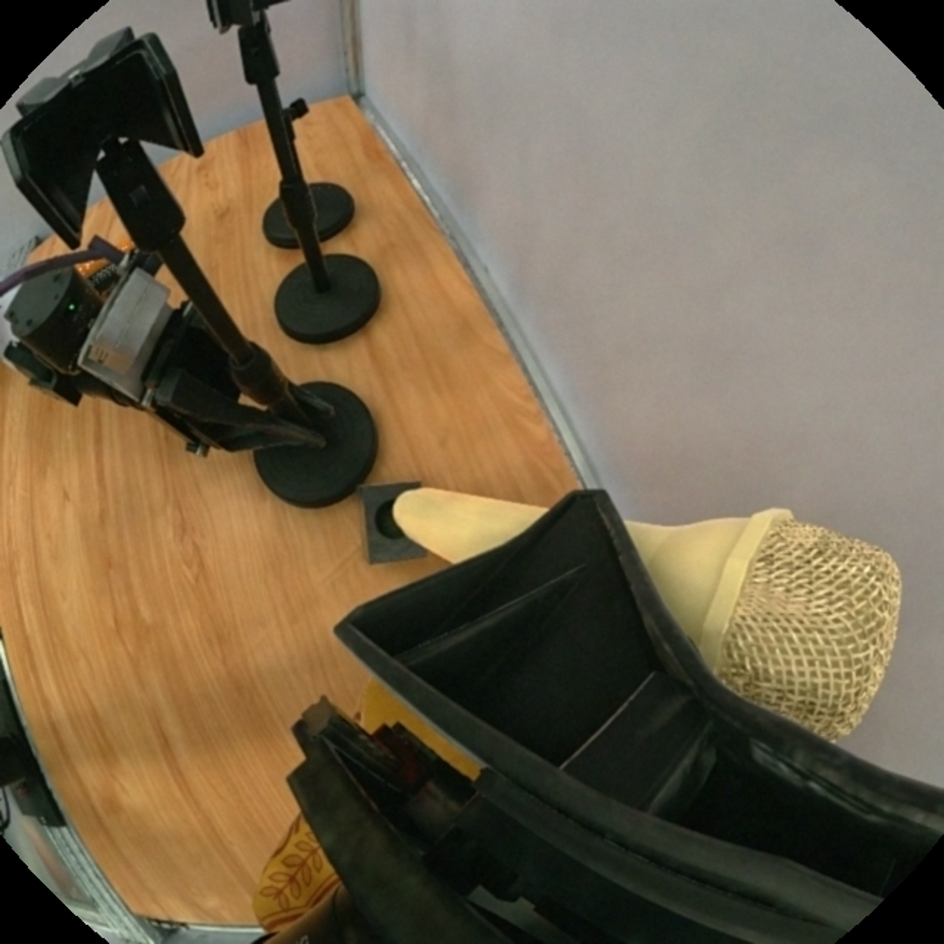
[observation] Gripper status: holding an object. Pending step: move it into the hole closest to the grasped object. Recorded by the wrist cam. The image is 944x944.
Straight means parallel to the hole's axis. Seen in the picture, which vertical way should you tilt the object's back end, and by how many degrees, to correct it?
Up, 4°
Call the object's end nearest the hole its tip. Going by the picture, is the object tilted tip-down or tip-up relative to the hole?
tip-up
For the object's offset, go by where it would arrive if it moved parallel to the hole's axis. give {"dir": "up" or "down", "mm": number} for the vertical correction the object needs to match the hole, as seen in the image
{"dir": "down", "mm": 8.0}
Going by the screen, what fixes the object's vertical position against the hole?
Bring it lower
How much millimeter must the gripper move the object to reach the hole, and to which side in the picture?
3.0 mm to the left
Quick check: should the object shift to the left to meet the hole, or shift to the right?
It should shift to the left.
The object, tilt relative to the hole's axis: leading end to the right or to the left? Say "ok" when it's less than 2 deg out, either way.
Left
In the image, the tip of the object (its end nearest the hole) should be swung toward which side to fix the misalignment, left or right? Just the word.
right
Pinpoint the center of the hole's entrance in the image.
x=394, y=519
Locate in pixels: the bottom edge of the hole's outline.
x=394, y=539
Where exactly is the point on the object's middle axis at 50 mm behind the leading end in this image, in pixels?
x=447, y=523
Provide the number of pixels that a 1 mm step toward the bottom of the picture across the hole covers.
1.5
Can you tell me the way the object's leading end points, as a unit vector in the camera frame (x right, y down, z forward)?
[-0.49, -0.05, 0.87]
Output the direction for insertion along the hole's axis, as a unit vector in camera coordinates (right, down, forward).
[-0.42, 0.03, 0.91]
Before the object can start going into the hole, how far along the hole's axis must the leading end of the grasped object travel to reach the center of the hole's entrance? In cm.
Unclear when looking along the axis: roughly 2.60 to 5.50 cm. A side view would settle it.
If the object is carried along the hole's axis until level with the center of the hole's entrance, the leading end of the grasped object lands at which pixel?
x=398, y=507
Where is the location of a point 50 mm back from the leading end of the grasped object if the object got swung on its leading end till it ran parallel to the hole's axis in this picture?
x=440, y=516
